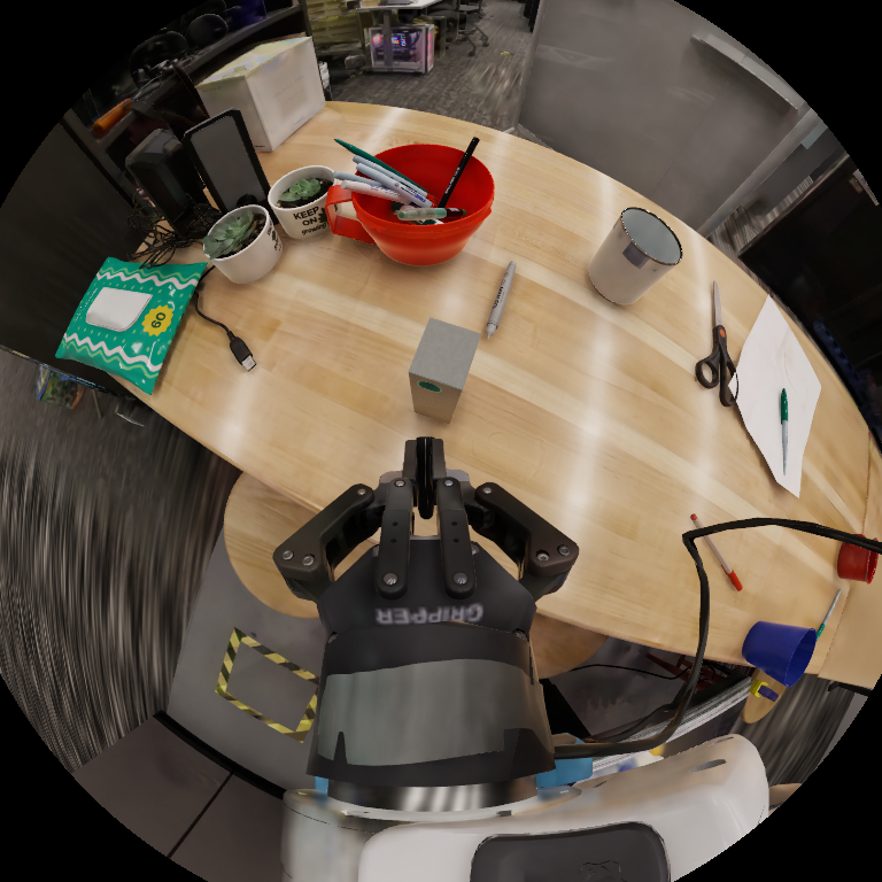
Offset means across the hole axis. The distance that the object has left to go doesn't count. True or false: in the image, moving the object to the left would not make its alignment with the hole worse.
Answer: True

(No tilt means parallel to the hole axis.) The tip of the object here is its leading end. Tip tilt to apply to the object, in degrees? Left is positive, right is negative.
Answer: -20°

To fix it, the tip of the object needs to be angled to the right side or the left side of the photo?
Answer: It needs to be angled to the right side.
